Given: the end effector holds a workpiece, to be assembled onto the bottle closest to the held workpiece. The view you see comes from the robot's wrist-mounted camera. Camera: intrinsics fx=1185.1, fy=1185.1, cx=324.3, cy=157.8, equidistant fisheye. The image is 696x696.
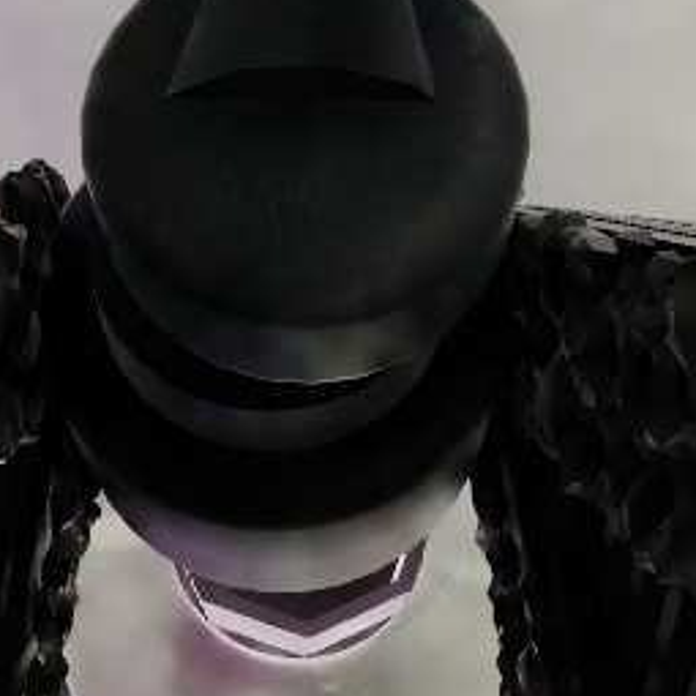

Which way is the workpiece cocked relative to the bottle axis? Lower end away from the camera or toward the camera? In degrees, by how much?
0°
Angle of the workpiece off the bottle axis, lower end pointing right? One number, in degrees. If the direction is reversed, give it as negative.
1
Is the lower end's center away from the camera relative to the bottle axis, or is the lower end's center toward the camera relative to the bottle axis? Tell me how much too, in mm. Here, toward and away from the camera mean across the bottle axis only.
away, 3 mm
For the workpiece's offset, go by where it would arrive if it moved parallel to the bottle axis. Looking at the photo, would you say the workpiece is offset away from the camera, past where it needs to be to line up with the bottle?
Yes
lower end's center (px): (280, 387)
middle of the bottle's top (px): (300, 496)
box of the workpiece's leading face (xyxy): [76, 205, 485, 592]
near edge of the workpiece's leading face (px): (271, 593)
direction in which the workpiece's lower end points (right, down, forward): [-0.02, 0.51, 0.86]
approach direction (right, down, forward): [-0.04, 0.51, 0.86]
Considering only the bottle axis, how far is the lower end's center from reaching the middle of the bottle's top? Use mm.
Hard to tell from nearly end-on: probably 14 to 25 mm. A look from the side would help.
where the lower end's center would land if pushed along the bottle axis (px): (279, 461)
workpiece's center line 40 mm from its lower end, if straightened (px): (285, 79)
